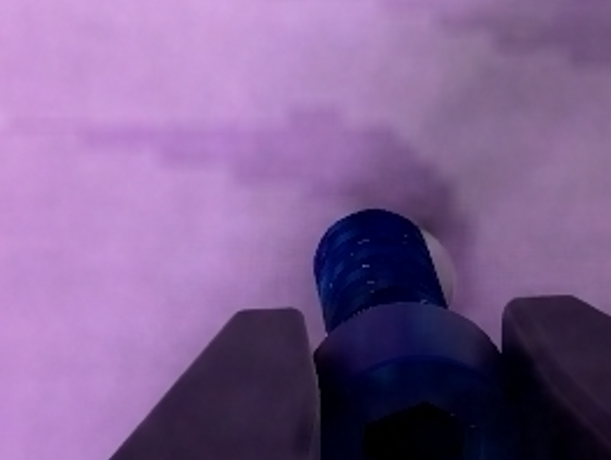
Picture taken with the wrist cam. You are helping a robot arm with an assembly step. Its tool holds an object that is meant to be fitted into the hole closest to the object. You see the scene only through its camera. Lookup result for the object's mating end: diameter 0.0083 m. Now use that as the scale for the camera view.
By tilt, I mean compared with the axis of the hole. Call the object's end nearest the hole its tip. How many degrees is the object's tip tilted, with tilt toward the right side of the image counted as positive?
-2°
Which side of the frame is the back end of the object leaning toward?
Right
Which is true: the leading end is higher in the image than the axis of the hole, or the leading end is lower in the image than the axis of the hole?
higher
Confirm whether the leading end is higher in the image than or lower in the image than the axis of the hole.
higher
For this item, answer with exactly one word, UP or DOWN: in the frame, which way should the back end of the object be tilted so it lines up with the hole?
UP
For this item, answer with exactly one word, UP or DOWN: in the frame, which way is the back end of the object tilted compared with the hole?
DOWN
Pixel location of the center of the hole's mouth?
(390, 282)
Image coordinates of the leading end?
(370, 259)
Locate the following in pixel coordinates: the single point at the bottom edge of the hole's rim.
(390, 345)
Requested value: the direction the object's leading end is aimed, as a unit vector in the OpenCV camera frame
[0.00, -0.37, 0.93]
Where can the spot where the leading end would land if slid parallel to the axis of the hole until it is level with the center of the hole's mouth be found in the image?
(367, 258)
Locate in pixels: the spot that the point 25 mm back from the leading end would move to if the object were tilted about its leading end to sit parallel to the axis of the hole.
(400, 271)
